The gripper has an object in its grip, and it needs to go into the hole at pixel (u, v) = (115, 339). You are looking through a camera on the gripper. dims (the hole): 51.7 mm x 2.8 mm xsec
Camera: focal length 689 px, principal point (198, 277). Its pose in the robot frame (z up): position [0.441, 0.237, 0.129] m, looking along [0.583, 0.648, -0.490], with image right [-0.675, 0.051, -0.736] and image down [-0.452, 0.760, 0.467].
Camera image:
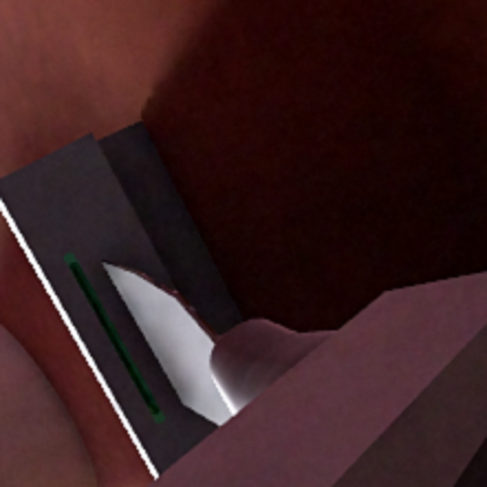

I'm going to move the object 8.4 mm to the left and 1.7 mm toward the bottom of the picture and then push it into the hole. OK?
Yes. It's already straight, so go ahead.
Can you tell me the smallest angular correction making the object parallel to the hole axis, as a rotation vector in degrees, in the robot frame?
[0, 0, 0]
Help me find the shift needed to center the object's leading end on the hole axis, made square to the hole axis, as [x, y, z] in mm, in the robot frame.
[3.3, -0.6, 7.9]
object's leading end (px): (145, 333)
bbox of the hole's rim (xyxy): [72, 262, 157, 414]
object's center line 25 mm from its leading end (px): (165, 343)
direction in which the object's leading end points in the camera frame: [-0.28, -0.02, 0.96]
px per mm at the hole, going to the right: 3.4
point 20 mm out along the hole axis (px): (128, 348)
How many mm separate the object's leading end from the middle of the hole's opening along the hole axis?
Unclear when looking along the axis: probably 0 to 12 mm. A look from the side would help.
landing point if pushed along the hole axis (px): (143, 333)
